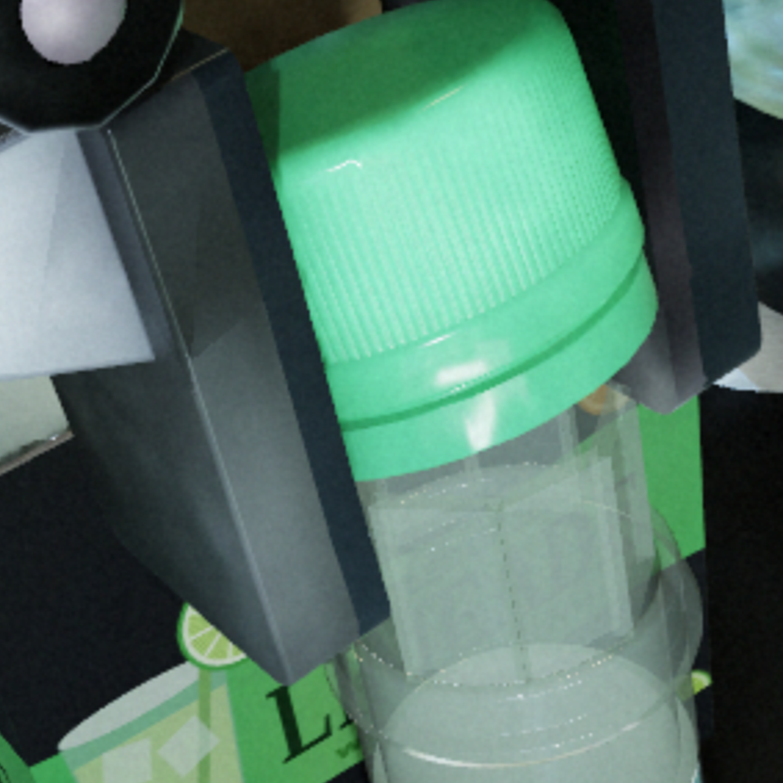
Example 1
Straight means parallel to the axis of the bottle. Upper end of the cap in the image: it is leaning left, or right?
left
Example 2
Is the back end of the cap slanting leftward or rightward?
It slants leftward.
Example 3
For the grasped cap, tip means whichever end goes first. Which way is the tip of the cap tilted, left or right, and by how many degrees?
Right, 10.0 degrees
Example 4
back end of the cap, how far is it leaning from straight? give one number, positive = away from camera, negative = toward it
+10.3°
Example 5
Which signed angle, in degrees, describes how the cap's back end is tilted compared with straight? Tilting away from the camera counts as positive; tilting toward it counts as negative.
+10.3°
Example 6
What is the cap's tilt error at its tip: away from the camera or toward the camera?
The tip is off by 10.3° toward the camera.
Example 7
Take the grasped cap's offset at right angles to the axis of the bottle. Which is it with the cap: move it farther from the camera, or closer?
Move it farther from the camera, 5.6 mm.
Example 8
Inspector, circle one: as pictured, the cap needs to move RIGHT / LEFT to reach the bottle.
Right
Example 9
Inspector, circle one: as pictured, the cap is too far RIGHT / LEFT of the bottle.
Left
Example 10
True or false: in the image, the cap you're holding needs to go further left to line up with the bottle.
False
